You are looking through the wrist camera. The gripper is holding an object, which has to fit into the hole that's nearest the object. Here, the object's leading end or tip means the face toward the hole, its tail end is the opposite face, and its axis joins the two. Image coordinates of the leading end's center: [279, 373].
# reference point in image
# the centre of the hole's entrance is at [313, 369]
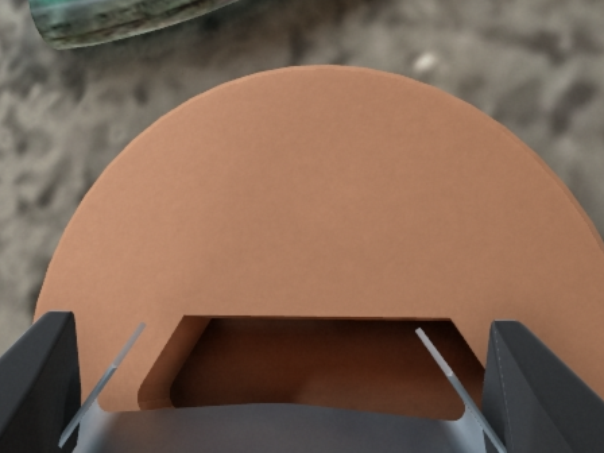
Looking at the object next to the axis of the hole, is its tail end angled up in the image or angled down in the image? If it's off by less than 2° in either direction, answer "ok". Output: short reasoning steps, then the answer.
Leading end at [279, 373]
20 mm back along its center line: [280, 420]
If it were straight, that would be at [241, 377]
The difference has a component of 43.2 px down in the image
At about 10.64 px/mm, that's 43.2 / 10.64 = 4.1 mm
Its tail end leans asin(4.1 / 20) = 12° that way, so its leading end points up in the image
=> down
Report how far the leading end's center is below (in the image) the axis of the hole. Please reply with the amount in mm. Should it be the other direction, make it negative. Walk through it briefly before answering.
Leading end at [279, 373], hole at [313, 369]
Gap along the axis ≈ 8.0 mm
Pushed straight in, it lands at [292, 372]
Its miss has a component of 3.1 px down in the image
Scale that way ≈ 8.4 px/mm
Offset = 3.1 / 8.4 = 0.4 mm
=> +0.4
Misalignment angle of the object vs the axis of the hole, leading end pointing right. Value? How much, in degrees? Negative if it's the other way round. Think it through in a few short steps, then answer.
Leading end at [279, 373]
20 mm back along its center line: [280, 420]
If it were straight, that would be at [241, 377]
The difference has a component of 37.1 px right
At about 9.37 px/mm, that's 37.1 / 9.37 = 4.0 mm
Its tail end leans asin(4.0 / 20) = 12° that way, so its leading end points left
=> -12
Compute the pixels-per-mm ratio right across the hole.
7.6
